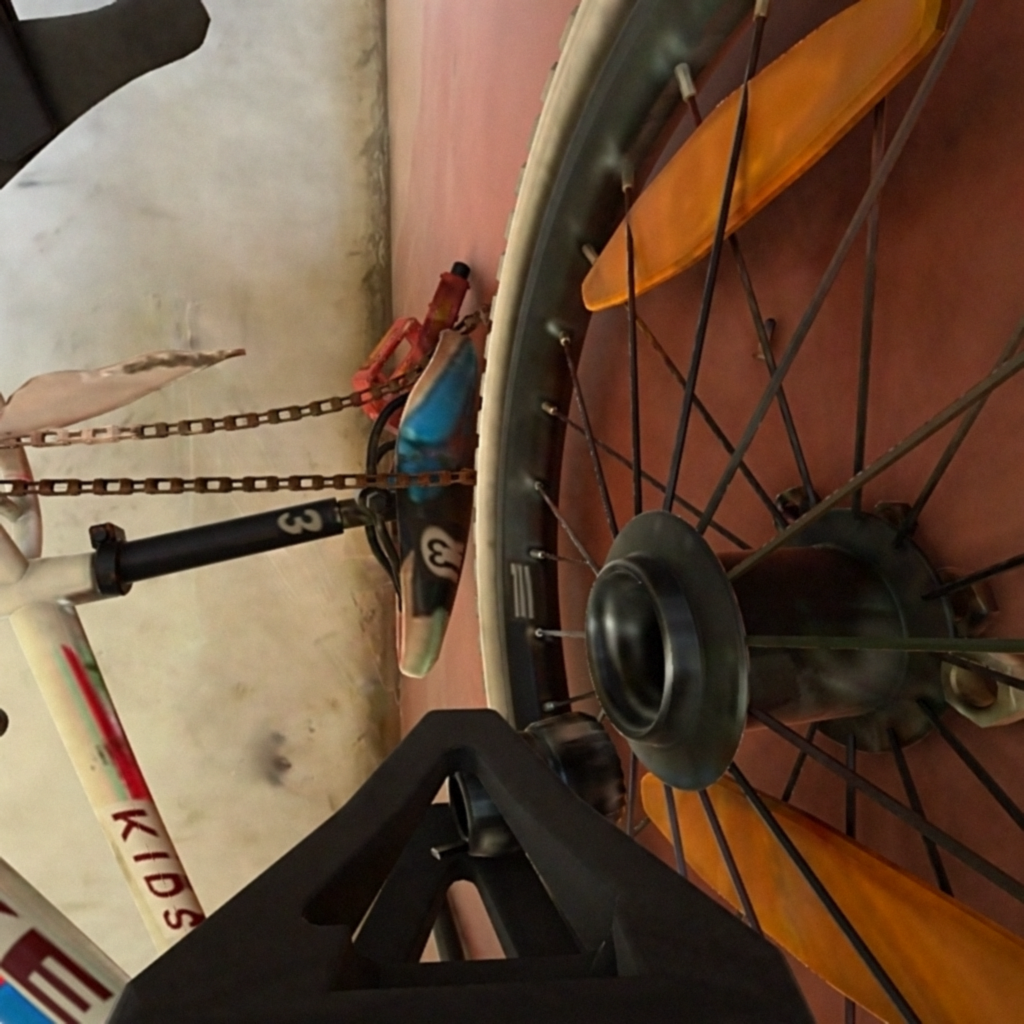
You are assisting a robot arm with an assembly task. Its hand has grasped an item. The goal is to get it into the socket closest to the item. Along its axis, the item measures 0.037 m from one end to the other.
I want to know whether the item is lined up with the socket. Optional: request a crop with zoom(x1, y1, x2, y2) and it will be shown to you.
zoom(300, 394, 930, 1024)
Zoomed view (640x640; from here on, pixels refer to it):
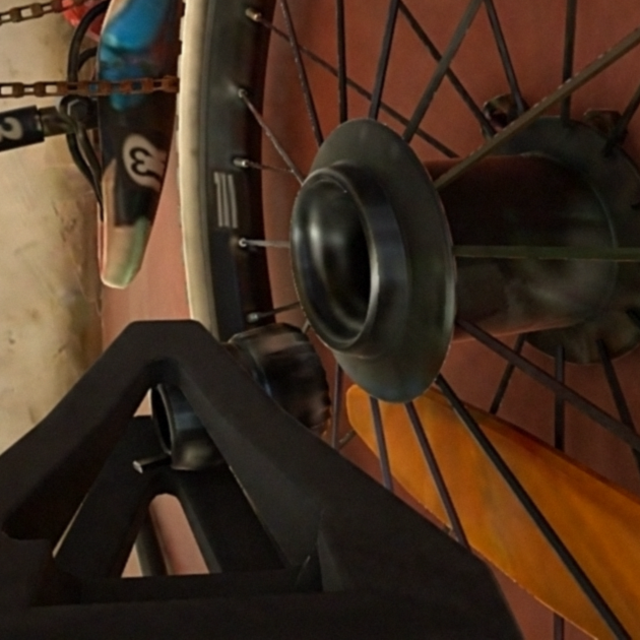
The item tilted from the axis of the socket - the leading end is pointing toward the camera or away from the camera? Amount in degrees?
Away, 0.9 degrees
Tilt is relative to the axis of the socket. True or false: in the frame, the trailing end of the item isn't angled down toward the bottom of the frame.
False
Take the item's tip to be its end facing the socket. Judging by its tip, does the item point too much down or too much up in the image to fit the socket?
up
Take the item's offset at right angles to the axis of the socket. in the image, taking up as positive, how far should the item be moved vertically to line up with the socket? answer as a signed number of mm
+23 mm
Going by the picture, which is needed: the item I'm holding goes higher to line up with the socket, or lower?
higher
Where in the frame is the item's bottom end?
(305,378)
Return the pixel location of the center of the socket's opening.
(326,259)
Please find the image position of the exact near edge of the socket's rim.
(365,247)
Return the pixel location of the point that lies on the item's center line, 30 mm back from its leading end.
(165,418)
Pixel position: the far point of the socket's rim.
(293,269)
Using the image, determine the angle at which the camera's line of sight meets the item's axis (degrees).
66.2 degrees
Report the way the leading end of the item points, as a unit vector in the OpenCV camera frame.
[0.93, -0.12, 0.36]
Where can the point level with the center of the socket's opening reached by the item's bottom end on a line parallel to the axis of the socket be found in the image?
(334,373)
